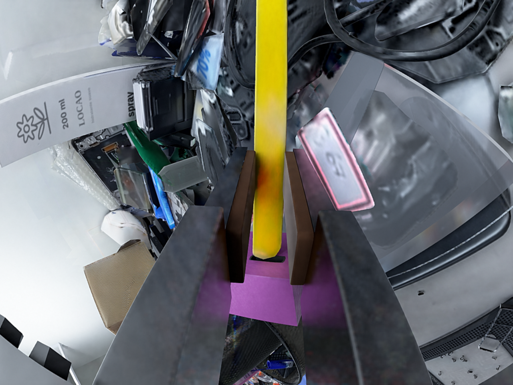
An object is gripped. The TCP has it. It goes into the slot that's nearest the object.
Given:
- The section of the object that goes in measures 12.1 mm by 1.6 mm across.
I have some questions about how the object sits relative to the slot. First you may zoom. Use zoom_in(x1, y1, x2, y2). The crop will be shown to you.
zoom_in(170, 170, 300, 300)
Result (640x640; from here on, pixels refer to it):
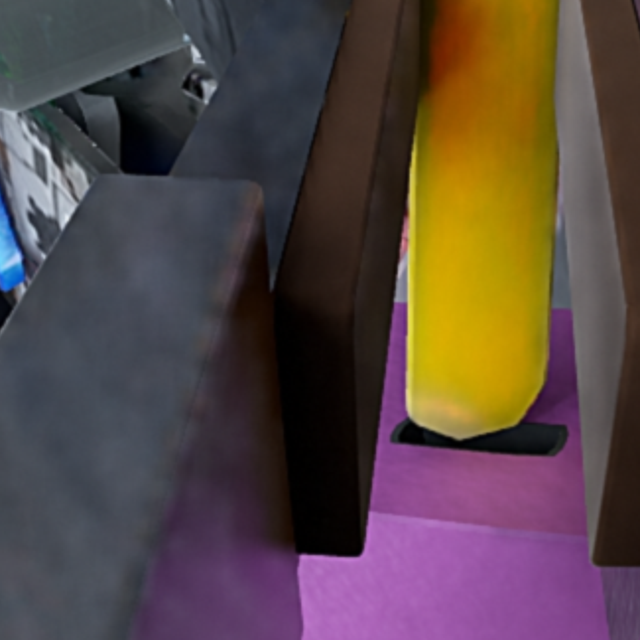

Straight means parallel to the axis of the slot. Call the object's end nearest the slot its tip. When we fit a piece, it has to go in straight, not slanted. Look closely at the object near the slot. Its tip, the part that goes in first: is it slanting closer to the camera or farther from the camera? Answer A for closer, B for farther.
B

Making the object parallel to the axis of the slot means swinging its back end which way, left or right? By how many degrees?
10.4° left

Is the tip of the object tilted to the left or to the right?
The tip is tilted to the left.

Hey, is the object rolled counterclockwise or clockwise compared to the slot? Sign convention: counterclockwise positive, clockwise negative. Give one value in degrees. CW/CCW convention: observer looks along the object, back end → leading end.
26.5
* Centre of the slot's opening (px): (478, 435)
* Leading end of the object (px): (471, 437)
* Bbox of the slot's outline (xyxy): [398, 416, 559, 454]
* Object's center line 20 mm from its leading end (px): (478, 243)
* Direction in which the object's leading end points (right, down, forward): [-0.01, 0.91, 0.40]
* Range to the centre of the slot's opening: 10.5 cm
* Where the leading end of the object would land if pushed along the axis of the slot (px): (471, 436)
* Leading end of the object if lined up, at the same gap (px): (478, 436)
